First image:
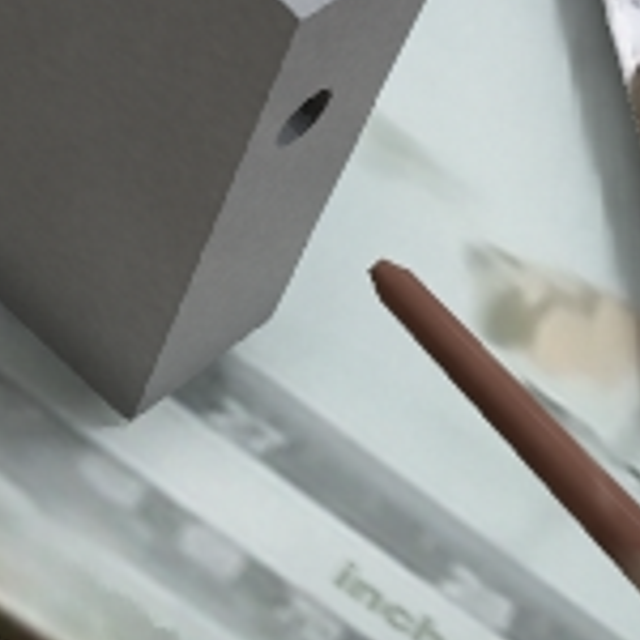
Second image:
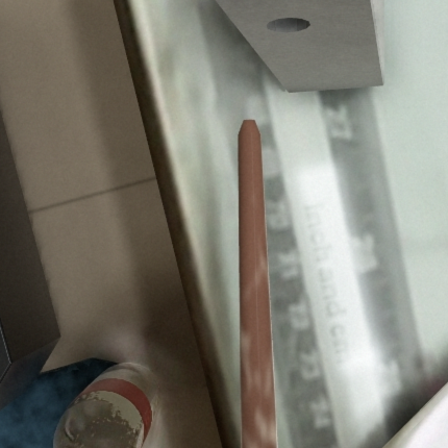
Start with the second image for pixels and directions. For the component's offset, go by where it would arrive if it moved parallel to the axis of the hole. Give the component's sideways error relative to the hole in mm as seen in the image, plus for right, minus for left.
-6 mm
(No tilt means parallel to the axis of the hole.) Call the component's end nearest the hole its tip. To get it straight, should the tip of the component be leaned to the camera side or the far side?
Lean it 5° to the far side.
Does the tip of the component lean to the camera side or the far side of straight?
It leans to the camera side, by 5°.
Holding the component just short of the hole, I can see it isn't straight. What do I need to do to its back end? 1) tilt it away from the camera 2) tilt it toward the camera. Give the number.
2
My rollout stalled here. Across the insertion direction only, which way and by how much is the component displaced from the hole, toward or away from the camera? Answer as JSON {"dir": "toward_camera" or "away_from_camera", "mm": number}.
{"dir": "away_from_camera", "mm": 1}
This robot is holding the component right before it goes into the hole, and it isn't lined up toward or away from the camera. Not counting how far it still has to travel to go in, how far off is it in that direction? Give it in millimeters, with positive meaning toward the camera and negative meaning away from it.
-1 mm
